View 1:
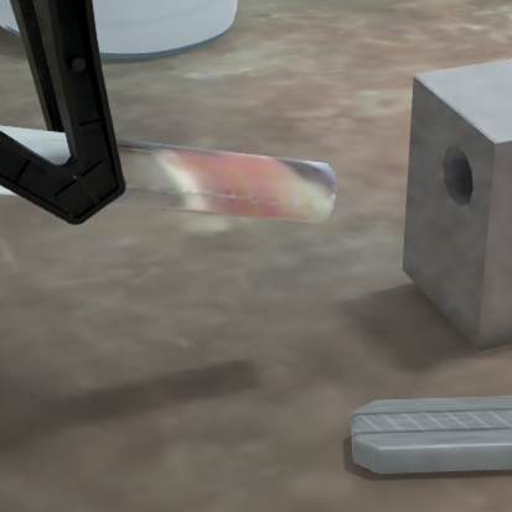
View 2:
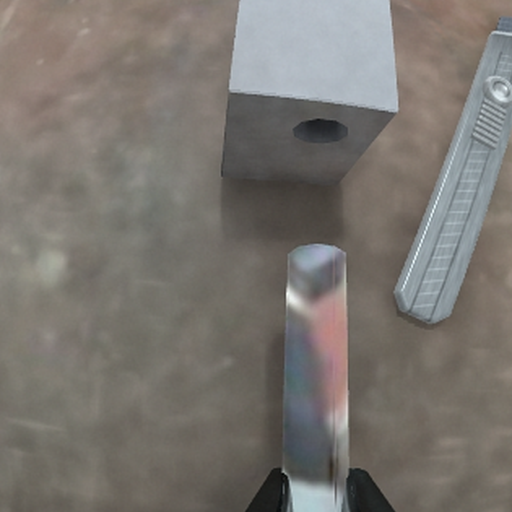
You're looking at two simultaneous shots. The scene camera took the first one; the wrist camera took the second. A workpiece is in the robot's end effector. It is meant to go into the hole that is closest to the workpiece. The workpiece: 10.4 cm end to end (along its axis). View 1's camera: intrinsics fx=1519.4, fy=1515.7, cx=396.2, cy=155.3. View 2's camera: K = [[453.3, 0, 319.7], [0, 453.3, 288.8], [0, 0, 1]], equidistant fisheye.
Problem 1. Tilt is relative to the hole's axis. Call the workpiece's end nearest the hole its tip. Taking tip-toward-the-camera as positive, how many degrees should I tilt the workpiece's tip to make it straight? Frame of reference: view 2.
15.7 degrees
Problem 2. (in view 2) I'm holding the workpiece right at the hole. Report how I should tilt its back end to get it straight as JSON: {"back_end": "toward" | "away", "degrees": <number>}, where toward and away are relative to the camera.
{"back_end": "away", "degrees": 15.7}
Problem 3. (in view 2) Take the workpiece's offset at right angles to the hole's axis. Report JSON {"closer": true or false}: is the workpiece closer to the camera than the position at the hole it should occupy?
{"closer": true}
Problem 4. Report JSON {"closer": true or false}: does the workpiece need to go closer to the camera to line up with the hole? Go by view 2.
{"closer": false}
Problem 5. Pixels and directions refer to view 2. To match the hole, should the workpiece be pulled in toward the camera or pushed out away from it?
Pushed out
